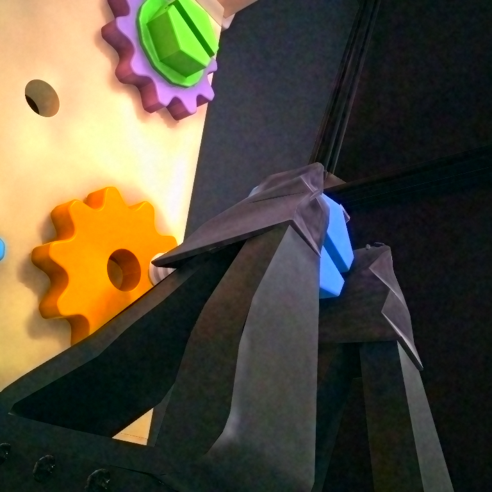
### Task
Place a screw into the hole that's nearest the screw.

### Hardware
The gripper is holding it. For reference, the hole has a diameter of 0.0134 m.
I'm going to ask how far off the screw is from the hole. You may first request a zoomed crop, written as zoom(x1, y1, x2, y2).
zoom(80, 220, 190, 330)
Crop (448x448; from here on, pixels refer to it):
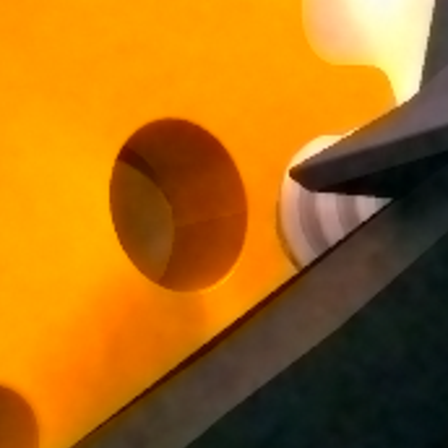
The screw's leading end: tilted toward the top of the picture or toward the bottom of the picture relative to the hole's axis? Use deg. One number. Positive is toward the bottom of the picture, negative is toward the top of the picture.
-1
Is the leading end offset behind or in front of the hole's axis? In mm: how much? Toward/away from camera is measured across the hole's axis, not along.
behind, 2.7 mm
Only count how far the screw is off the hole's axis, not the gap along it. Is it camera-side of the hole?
No.
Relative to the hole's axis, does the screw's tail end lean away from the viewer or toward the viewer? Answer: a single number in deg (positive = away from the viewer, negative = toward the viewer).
-2
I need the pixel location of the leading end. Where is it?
[322, 208]
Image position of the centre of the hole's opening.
[181, 204]
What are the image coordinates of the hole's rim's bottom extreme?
[200, 290]
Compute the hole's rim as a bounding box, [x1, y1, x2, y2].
[111, 119, 247, 291]
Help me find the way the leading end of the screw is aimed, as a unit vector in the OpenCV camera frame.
[-0.77, 0.16, 0.62]
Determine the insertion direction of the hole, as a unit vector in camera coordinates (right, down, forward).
[-0.79, 0.18, 0.59]
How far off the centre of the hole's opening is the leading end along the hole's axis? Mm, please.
12.2 mm
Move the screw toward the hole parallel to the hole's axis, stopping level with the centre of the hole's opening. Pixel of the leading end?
[214, 231]
